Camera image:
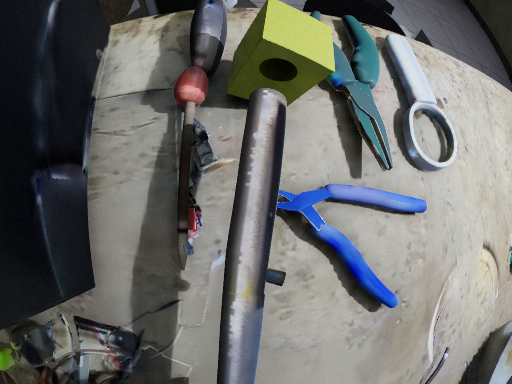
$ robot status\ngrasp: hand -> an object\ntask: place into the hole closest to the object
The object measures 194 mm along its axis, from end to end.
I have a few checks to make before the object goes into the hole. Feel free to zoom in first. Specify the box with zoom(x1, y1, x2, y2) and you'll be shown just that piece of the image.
zoom(200, 10, 430, 240)
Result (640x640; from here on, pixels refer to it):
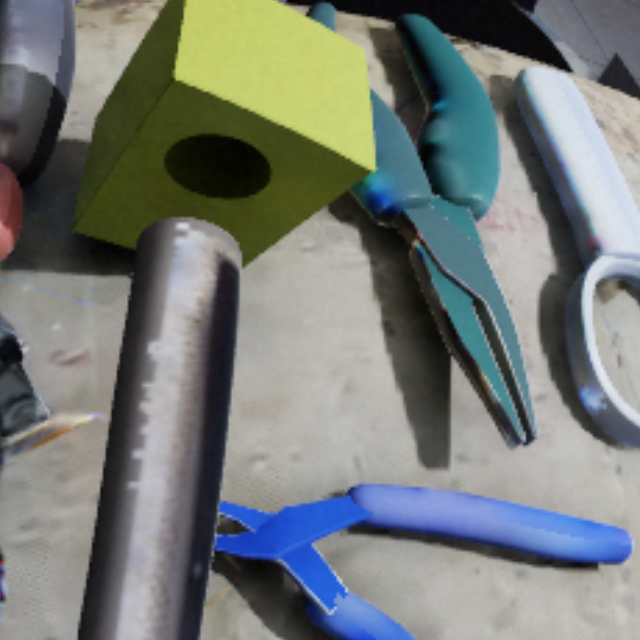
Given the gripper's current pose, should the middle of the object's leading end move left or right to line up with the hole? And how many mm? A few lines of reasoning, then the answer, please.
Leading end at [189, 247], hole at [217, 168]
Gap along the axis ≈ 18.9 mm
Pushed straight in, it lands at [198, 166]
Its miss has a component of 19.5 px left
Scale that way ≈ 5.35 px/mm
Offset = 19.5 / 5.35 = 3.6 mm
So: right, 3.6 mm
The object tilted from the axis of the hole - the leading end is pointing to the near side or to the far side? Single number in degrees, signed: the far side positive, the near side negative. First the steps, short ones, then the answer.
If it were straight, the object would be seen about 58° from end-on
It's seen about 55° from end-on
Its rear end leans 58 - 55 = 3° to the near side, so its leading end points to the far side
So: 3
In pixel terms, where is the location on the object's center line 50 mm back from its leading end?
[157, 530]
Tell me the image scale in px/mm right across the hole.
5.3
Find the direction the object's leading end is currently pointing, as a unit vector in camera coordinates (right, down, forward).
[0.11, -0.97, 0.21]
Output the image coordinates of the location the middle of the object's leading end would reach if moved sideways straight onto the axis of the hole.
[210, 250]
